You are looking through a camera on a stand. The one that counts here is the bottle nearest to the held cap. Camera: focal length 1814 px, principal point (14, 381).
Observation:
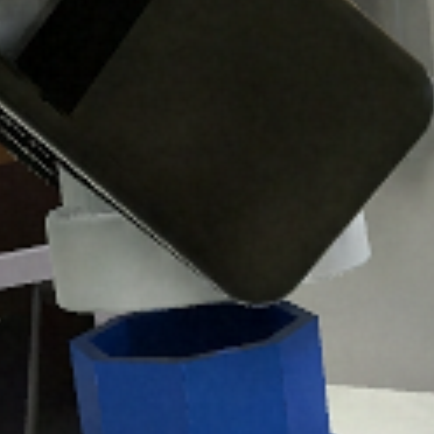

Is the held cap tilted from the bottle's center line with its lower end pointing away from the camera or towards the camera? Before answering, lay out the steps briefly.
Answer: If it were straight, the held cap would be seen about 77° from end-on
It's seen about 84° from end-on
Its back end leans 84 - 77 = 7° away from the camera, so its lower end points towards the camera
Final answer: Towards
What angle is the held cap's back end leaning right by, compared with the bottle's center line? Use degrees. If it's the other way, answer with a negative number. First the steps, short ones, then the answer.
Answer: Lower end at (213, 284)
10 mm back along its center line: (193, 161)
If it were straight, that would be at (197, 161)
The difference has a component of 3.6 px left
At about 12.67 px/mm, that's 3.6 / 12.67 = 0.3 mm
Its back end leans asin(0.3 / 10) = 2° that way, so its lower end points right
Final answer: -2
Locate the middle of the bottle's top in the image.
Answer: (191, 328)
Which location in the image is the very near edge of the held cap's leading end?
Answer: (216, 303)
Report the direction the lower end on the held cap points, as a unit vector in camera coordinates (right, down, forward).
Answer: [0.17, 0.97, 0.15]
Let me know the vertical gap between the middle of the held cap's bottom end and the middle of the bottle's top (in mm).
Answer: 3.1
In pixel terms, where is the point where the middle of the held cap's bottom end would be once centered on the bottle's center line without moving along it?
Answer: (187, 290)
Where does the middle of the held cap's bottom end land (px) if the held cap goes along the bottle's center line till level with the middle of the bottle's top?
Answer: (217, 321)
